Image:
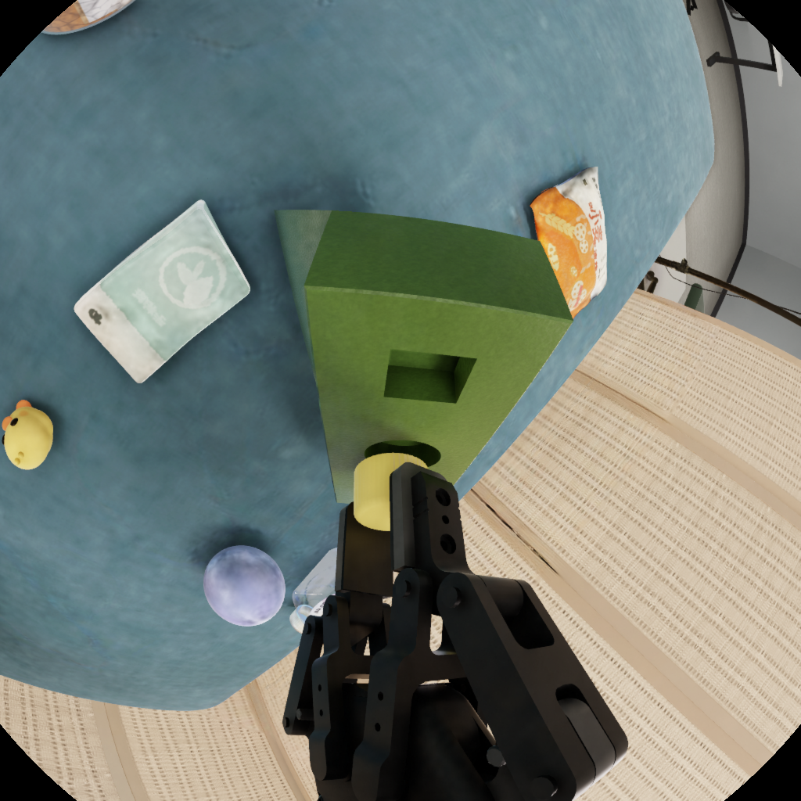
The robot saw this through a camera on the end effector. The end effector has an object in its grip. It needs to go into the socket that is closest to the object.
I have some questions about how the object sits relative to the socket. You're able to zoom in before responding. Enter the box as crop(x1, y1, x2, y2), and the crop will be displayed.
crop(300, 360, 480, 540)
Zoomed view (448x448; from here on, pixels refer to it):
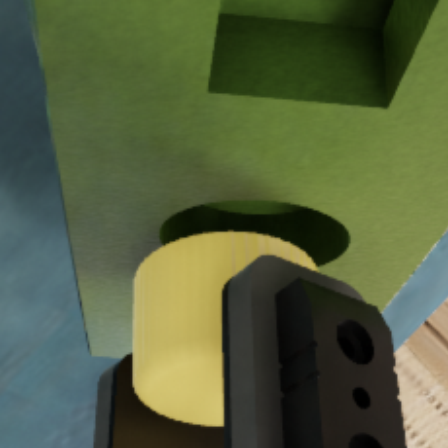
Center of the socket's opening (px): (254, 241)
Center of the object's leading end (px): (226, 282)
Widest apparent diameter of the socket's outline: 191 px
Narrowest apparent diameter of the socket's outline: 75 px
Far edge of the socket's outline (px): (252, 274)
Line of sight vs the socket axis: 67 degrees
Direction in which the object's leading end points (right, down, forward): [-0.05, -0.73, 0.69]
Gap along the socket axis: 6.2 mm
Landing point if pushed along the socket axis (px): (228, 247)
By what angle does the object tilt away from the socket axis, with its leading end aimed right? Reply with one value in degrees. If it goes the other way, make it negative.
-4
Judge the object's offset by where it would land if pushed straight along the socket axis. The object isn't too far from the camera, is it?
Yes, it is.
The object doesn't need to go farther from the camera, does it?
No, it doesn't.
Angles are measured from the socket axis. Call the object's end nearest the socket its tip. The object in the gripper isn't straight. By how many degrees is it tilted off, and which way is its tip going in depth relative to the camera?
12°, tip away from the camera
